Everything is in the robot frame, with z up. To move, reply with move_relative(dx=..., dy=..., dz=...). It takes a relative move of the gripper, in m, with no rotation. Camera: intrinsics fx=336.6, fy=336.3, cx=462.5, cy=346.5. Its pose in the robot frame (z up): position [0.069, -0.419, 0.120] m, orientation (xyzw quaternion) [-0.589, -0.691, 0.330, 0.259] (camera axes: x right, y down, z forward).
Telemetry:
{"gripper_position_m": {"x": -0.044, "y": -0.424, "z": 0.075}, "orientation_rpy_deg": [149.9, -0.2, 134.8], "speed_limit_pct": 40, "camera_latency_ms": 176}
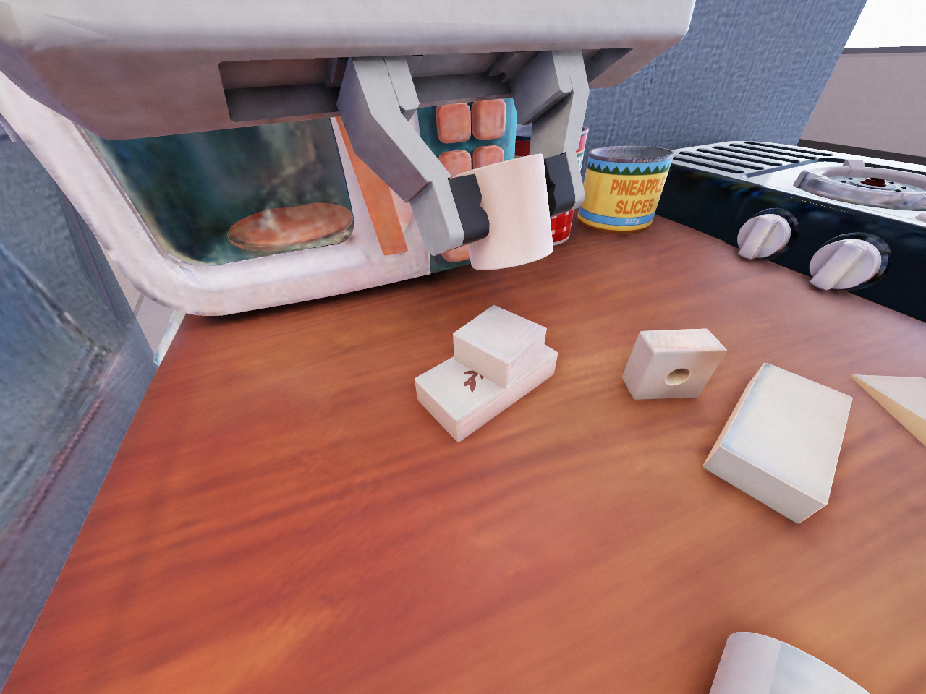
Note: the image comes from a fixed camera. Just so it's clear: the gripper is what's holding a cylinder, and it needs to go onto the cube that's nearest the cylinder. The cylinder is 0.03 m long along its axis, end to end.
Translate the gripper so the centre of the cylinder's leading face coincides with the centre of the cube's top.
move_relative(dx=-0.004, dy=-0.003, dz=-0.036)
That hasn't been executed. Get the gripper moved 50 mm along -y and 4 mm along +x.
move_relative(dx=0.004, dy=-0.050, dz=0.000)
